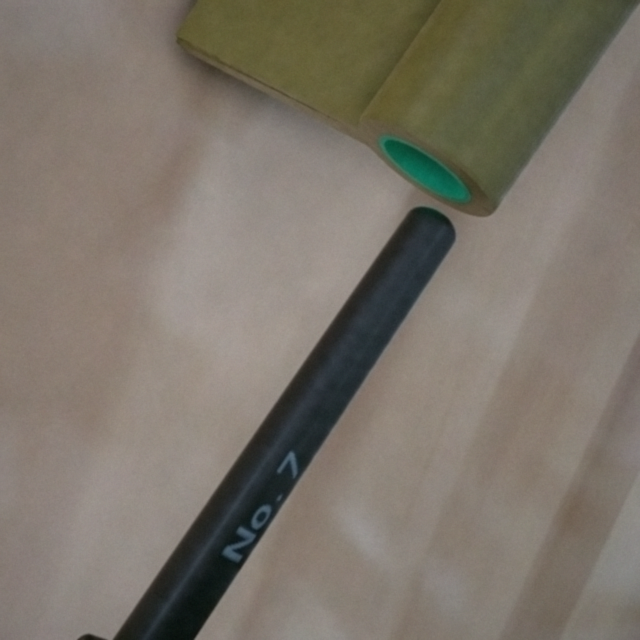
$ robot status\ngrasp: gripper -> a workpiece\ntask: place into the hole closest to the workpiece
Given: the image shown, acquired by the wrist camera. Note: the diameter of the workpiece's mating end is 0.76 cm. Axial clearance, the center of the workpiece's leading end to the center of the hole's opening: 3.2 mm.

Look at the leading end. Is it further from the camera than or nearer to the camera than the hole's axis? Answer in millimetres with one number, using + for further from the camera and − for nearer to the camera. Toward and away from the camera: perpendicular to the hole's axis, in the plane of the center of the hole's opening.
1

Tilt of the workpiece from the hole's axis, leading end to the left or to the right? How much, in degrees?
left, 0.5 degrees

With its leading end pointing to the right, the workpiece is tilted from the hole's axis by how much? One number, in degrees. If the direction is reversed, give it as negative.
-0.5

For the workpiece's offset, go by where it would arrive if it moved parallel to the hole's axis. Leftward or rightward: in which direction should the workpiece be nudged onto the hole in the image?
Leftward

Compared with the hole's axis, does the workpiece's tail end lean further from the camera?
no

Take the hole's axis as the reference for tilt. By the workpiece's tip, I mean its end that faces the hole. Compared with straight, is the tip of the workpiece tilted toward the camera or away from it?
The tip is tilted 8.2° away from the camera.
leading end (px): (439, 214)
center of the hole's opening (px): (424, 170)
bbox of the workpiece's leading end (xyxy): [416, 197, 463, 231]
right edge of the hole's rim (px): (464, 197)
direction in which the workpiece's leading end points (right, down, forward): [0.56, -0.82, 0.14]
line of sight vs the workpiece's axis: 69.3 degrees
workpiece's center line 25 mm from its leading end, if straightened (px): (326, 377)
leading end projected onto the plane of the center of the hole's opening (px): (454, 194)
